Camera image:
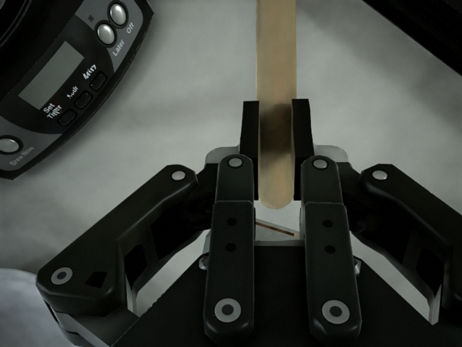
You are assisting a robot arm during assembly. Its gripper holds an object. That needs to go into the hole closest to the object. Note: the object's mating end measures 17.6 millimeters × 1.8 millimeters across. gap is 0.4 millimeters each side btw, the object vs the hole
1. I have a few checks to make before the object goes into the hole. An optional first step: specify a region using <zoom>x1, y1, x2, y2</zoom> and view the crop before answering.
<zoom>190, 30, 410, 250</zoom>
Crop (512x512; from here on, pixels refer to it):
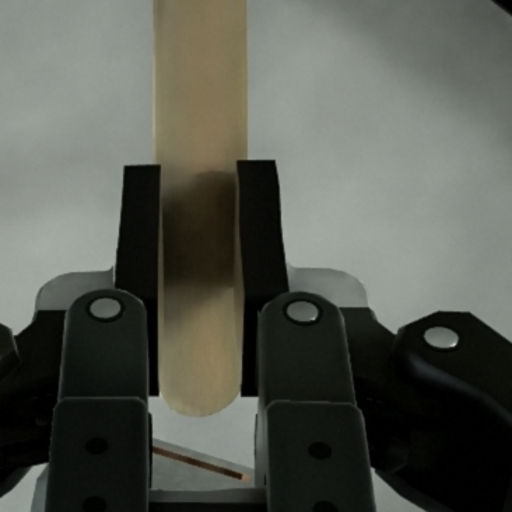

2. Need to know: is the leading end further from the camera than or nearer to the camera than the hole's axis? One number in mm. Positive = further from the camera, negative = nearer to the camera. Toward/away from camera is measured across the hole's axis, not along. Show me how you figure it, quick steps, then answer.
Leading end at (201, 415), hole at (195, 462)
Gap along the axis ≈ 4.8 mm
Pushed straight in, it lands at (195, 436)
Its miss has a component of 25.5 px further from the camera
Scale that way ≈ 2.34 px/mm
Offset = 25.5 / 2.34 = 10.9 mm
Answer: 10.9

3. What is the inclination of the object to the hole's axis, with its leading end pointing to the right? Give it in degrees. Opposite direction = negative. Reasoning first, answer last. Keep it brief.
Leading end at (201, 415)
50 mm back along its center line: (200, 173)
If it were straight, that would be at (265, 174)
The difference has a component of 62.0 px to the left
At about 5.55 px/mm, that's 62.0 / 5.55 = 11.2 mm
Its back end leans asin(11.2 / 50) = 13° that way, so its leading end points to the right
Answer: 13

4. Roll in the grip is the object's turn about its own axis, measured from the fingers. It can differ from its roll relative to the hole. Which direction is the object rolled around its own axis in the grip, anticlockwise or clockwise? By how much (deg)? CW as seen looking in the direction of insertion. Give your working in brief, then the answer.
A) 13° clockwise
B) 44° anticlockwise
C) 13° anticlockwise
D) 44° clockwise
Across its leading end, its midline runs from (177, 418) to (225, 412)
Square in the fingers, that would run from (176, 415) to (225, 415)
So it's rolled about 13° anticlockwise
Answer: C

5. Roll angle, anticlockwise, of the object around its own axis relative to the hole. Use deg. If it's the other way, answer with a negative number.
24

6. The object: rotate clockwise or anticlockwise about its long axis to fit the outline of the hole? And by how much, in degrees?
24° clockwise

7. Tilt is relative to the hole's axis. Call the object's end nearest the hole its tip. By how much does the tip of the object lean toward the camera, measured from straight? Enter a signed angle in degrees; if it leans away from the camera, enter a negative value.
-6°

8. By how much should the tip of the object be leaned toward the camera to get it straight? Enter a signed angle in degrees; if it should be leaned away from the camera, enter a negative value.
6°
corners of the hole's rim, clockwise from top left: (151, 445), (243, 473), (241, 480), (148, 451)
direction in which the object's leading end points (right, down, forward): [0.04, 0.90, 0.44]
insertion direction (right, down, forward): [-0.20, 0.90, 0.38]
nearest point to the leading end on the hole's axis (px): (201, 440)
